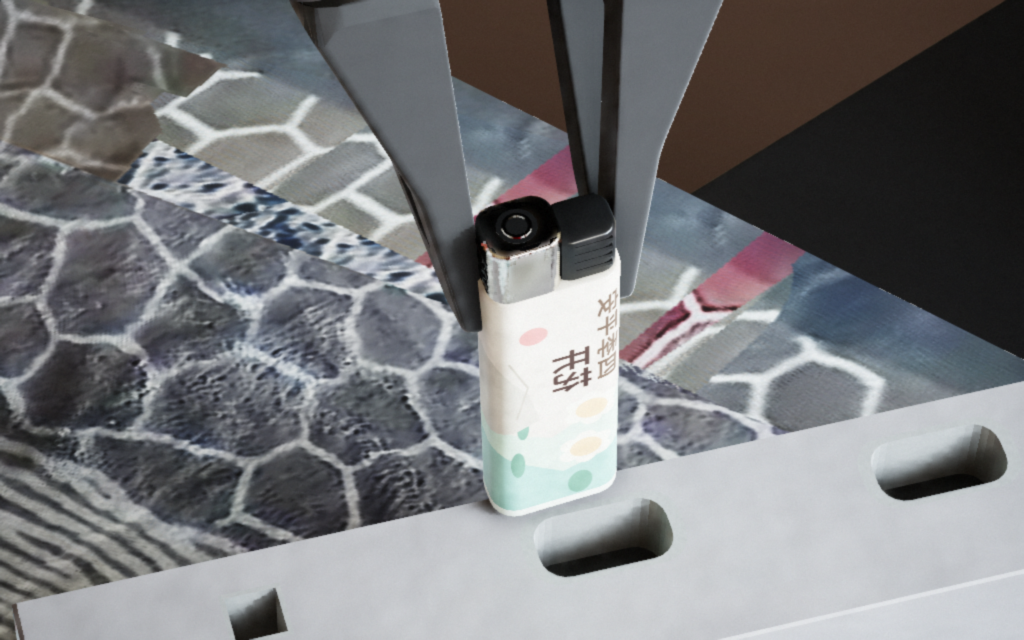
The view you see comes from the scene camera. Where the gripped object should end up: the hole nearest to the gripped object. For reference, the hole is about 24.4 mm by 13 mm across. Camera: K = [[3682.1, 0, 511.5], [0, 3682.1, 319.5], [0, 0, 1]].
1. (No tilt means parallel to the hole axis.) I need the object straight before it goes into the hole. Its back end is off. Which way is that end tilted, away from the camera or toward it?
Toward the camera.

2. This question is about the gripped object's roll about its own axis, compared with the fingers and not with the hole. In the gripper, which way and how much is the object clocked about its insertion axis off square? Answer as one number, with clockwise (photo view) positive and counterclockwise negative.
-3°

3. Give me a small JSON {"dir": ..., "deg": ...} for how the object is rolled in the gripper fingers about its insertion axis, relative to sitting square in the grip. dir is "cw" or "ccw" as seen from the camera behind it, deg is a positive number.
{"dir": "ccw", "deg": 3}

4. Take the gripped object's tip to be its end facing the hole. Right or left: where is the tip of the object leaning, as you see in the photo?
right

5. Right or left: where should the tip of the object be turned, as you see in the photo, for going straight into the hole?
left

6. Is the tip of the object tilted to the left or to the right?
The tip is tilted to the right.

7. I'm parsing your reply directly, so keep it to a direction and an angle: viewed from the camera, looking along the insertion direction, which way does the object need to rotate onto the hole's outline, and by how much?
clockwise 3°

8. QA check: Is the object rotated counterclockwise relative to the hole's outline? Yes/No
Yes

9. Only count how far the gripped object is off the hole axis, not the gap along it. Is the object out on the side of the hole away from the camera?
Yes

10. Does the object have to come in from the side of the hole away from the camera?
Yes

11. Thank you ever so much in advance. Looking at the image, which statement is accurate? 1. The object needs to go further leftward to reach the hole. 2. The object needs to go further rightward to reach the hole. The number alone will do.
2

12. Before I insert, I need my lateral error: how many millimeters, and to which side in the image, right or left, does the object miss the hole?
10.2 mm, left
